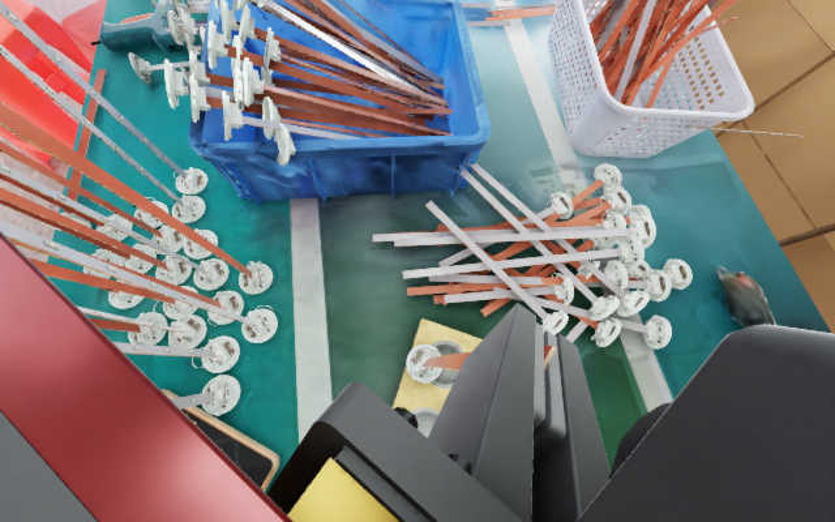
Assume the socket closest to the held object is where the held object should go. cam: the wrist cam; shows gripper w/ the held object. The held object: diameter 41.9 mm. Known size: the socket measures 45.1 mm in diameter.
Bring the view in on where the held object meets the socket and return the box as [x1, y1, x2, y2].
[360, 280, 500, 420]
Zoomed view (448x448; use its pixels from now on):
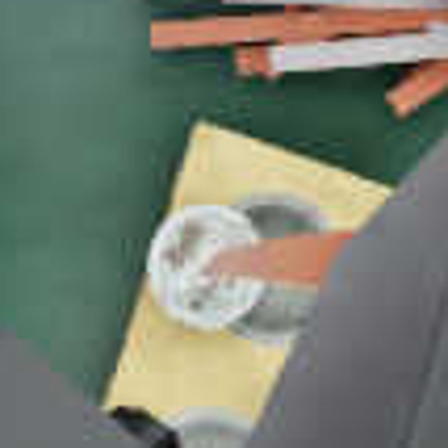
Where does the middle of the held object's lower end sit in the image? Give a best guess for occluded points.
(206,264)
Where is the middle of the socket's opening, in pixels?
(273,266)
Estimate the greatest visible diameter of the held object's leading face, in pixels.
123 px
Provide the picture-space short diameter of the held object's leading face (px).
115 px
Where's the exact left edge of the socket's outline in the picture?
(210,266)
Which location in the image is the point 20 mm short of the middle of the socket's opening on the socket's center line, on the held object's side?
(283,267)
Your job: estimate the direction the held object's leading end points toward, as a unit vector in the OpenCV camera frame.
[-0.06, 0.32, 0.95]
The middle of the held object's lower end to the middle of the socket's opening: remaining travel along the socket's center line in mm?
Unclear from nearly end-on: probably 0 to 29 mm. A side view would settle it.
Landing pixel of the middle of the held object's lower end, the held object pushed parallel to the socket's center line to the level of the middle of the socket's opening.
(205,264)
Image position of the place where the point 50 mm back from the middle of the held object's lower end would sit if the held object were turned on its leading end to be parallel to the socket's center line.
(222,264)
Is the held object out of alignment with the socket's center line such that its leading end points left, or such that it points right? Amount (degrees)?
Right, 1 degree
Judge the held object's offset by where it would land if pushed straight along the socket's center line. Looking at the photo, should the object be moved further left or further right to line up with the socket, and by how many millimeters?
Further right, 25 mm
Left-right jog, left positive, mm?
-25 mm
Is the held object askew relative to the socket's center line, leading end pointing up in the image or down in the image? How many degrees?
0 degrees
